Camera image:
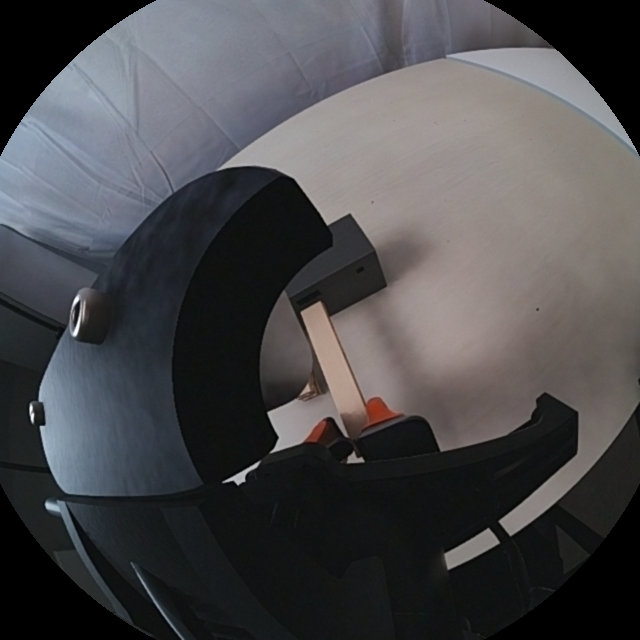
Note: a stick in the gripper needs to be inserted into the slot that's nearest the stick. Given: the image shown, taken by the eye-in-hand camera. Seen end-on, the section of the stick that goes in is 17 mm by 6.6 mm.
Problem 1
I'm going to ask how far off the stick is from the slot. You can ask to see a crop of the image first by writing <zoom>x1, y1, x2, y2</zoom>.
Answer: <zoom>250, 270, 380, 400</zoom>
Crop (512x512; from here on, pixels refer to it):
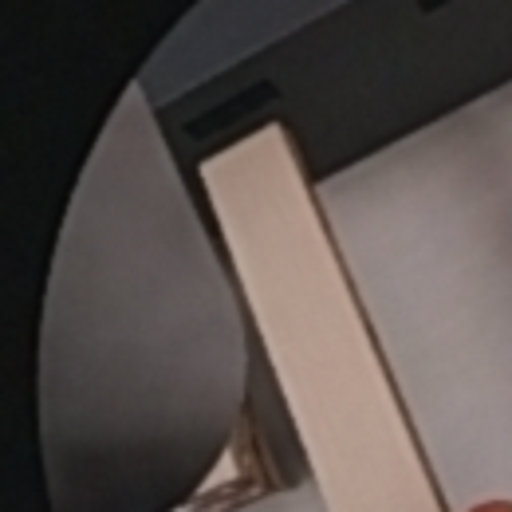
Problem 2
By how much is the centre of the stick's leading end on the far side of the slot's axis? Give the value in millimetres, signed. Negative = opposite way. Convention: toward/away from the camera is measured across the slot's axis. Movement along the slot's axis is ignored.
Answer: 0
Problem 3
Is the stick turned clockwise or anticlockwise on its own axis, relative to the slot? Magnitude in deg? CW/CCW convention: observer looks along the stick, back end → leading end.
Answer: 1.4° anticlockwise
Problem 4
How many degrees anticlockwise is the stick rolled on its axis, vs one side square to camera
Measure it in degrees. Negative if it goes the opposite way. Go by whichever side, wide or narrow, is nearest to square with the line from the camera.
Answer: 15.7
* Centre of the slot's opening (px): [232, 111]
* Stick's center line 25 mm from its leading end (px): [291, 266]
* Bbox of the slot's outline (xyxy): [178, 77, 284, 142]
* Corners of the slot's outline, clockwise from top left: [178, 126], [267, 77], [284, 95], [199, 142]
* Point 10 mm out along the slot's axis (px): [249, 154]
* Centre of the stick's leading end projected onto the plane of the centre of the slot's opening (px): [230, 112]
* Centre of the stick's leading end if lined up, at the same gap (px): [246, 146]
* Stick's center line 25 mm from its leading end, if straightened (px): [291, 265]
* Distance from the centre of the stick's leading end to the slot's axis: 0 mm
